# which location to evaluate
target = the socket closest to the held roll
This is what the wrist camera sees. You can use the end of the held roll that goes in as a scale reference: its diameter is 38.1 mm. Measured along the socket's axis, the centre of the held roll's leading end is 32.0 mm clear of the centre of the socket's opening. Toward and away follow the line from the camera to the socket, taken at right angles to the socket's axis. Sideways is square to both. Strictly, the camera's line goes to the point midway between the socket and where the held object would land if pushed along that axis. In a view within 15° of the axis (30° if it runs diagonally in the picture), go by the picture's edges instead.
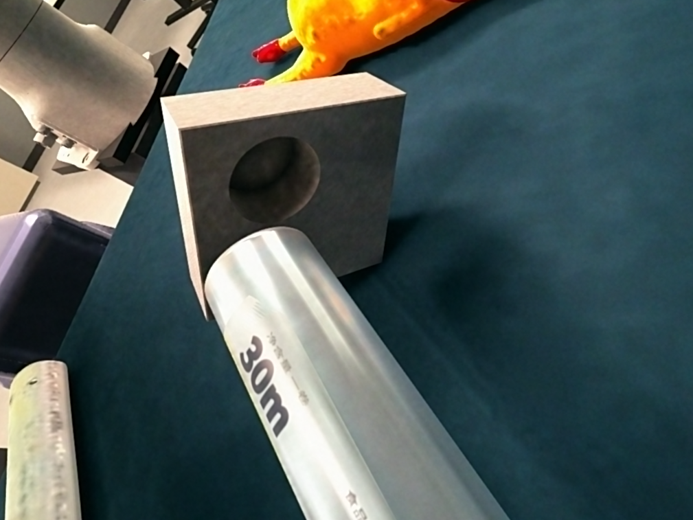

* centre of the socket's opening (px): (276, 182)
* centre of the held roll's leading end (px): (257, 265)
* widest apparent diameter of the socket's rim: 98 px
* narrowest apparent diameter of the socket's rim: 79 px
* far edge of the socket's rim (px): (295, 213)
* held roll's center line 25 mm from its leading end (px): (292, 326)
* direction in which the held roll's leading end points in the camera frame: [-0.51, -0.63, 0.59]
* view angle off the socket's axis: 37°
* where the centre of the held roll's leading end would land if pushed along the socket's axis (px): (228, 214)
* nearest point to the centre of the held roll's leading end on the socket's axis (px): (312, 226)

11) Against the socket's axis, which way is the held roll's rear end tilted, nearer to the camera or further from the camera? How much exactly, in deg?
12° further

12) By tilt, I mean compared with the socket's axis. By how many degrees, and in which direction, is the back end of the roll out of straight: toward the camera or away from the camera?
12°, away from the camera
